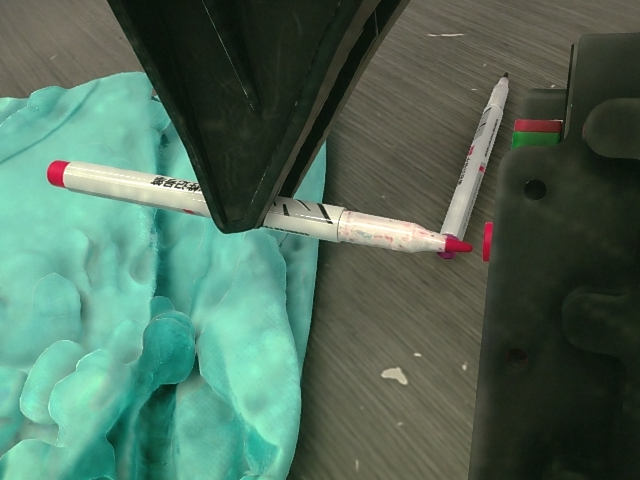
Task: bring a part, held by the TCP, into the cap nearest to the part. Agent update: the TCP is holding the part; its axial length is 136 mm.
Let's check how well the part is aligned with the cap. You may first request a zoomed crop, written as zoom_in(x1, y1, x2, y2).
zoom_in(400, 180, 530, 310)
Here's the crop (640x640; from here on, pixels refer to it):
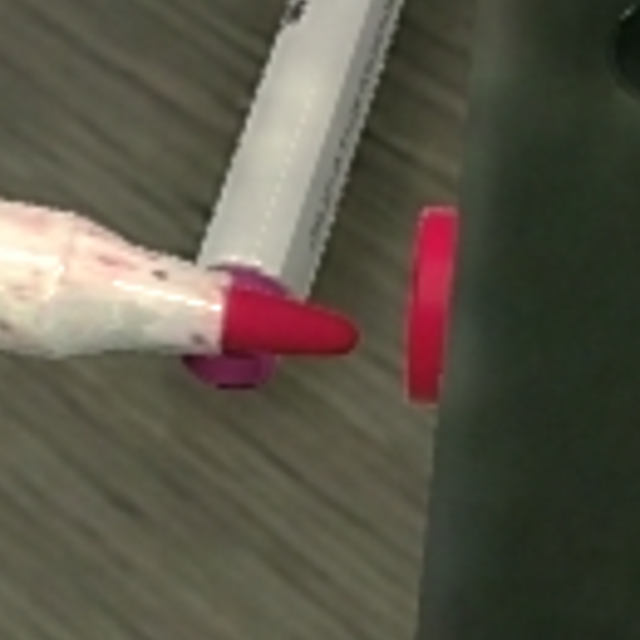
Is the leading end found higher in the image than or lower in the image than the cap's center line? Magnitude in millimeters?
2.1 mm lower
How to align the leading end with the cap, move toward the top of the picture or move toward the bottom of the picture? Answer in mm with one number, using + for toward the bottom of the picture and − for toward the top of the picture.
-2.1
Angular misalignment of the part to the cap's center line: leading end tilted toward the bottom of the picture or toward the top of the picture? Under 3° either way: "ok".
down
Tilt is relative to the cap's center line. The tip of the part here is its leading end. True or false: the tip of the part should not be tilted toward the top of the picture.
False
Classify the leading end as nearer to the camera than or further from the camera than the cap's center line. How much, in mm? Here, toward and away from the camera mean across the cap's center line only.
Can't tell exactly from this view: probably between 14.0 mm nearer and 11.0 mm further. I'd look again from closer, or from another side.
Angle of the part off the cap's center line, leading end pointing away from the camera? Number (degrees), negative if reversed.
+1.6
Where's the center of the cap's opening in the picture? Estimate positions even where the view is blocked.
[415, 305]
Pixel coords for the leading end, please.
[358, 340]
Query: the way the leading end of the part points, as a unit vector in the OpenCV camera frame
[0.94, 0.18, -0.29]
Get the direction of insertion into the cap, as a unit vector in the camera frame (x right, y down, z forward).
[0.94, 0.09, -0.32]
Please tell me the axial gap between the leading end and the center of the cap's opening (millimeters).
2.6
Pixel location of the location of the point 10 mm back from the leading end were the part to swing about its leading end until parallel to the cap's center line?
[170, 322]
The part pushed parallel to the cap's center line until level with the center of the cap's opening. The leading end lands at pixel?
[407, 344]
